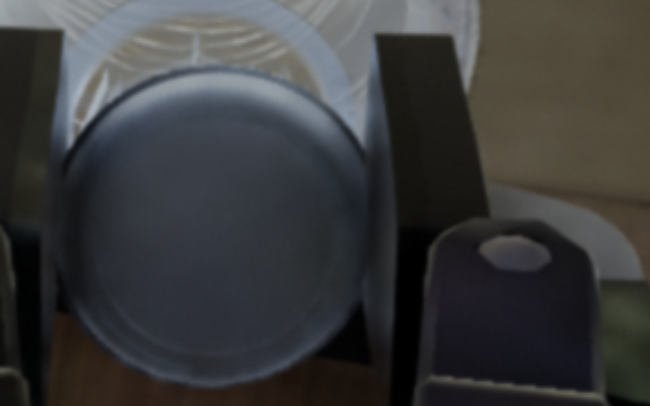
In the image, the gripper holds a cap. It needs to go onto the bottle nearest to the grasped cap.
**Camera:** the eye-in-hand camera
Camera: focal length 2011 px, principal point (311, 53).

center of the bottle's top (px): (197, 175)
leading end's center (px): (216, 221)
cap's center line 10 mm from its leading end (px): (218, 231)
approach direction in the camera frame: [-0.07, -0.29, 0.96]
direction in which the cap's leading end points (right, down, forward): [-0.06, 0.01, 1.00]
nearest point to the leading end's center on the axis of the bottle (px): (199, 220)
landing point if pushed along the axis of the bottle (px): (213, 176)
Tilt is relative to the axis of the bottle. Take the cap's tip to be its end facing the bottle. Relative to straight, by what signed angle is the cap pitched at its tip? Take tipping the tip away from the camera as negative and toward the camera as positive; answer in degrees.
-17°
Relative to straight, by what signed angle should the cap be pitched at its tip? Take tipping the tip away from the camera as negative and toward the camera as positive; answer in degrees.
+17°
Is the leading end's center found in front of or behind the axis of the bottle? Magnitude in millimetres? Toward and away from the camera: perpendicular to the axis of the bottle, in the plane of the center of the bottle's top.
behind, 0.2 mm
